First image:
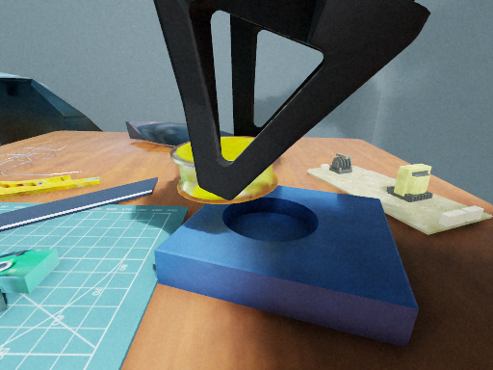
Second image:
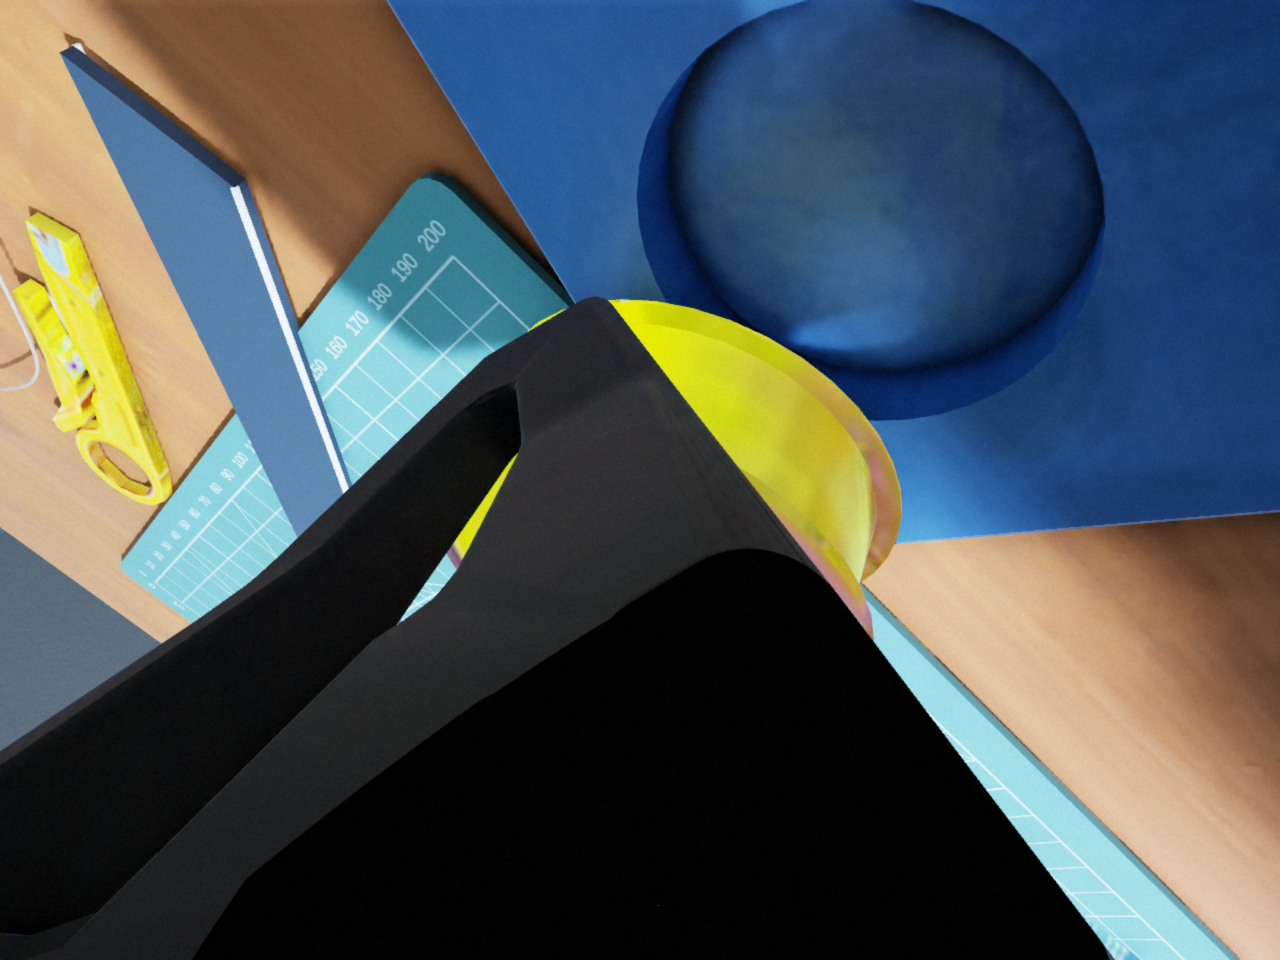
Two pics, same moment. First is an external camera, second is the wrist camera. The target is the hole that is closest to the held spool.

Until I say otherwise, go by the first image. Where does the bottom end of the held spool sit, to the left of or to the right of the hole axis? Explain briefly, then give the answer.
Leading end at [228, 181], hole at [269, 215]
Gap along the axis ≈ 21.1 mm
Pushed straight in, it lands at [227, 220]
Its miss has a component of 42.0 px to the left
Scale that way ≈ 1.91 px/mm
Offset = 42.0 / 1.91 = 22.0 mm
Answer: Left

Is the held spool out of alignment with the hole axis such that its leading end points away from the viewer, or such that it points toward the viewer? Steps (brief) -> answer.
If it were straight, the held spool would be seen about 70° from end-on
It's seen about 68° from end-on
Its rear end leans 70 - 68 = 2° toward the viewer, so its leading end points away from the viewer
Answer: Away

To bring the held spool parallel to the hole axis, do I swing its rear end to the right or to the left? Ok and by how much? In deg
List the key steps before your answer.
Leading end at [228, 181]
10 mm back along its center line: [226, 161]
If it were straight, that would be at [228, 161]
The difference has a component of 1.4 px to the left
At about 2.1 px/mm, that's 1.4 / 2.1 = 0.7 mm
Its rear end leans asin(0.7 / 10) = 4° that way, so its leading end points to the right
Answer: Right, 4°

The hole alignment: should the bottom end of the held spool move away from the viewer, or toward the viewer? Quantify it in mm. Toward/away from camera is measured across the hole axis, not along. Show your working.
The first image: leading end at [228, 181], hole at [269, 215]
The second image: leading end at [688, 471], hole at [849, 241]
Let g be the gap along the axis, d the offset away from the first image's camera, and s the offset to the right in the first image
s ≈ -22.0 mm
In the first image it looks 15.2 mm out along the axis: 0.89 g + 0.45 d + 0.04 s = 15.2
In the second image it looks -5.8 mm across the axis (right is positive): -0.86 d + 0.51 s = -5.8
Solving: g = 21.3 mm, d = -6.3 mm
Answer: Away, 6.3 mm
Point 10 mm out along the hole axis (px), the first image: [271, 198]
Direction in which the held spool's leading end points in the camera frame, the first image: [0.04, 0.92, 0.39]
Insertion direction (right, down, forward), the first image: [-0.03, 0.94, 0.35]
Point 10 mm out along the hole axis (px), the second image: [826, 290]
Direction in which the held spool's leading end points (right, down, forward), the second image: [0.38, -0.72, 0.57]
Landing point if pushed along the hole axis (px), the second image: [744, 362]
